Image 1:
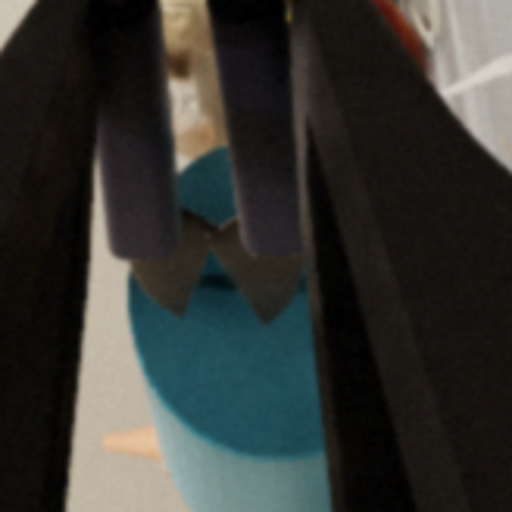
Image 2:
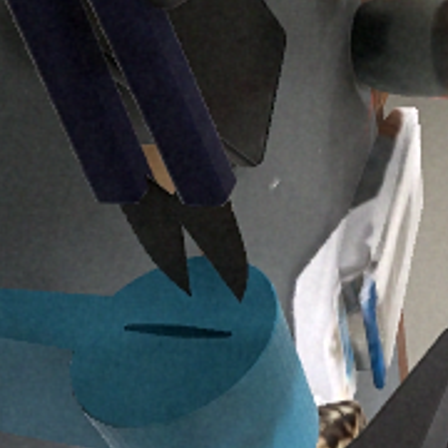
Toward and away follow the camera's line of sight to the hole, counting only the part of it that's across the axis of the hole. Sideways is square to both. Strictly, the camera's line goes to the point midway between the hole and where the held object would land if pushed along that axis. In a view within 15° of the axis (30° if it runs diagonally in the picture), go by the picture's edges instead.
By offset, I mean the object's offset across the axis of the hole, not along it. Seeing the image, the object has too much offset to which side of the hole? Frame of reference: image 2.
The right

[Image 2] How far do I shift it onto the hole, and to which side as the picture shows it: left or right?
8.7 mm to the left

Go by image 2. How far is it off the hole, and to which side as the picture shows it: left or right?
8.7 mm to the right
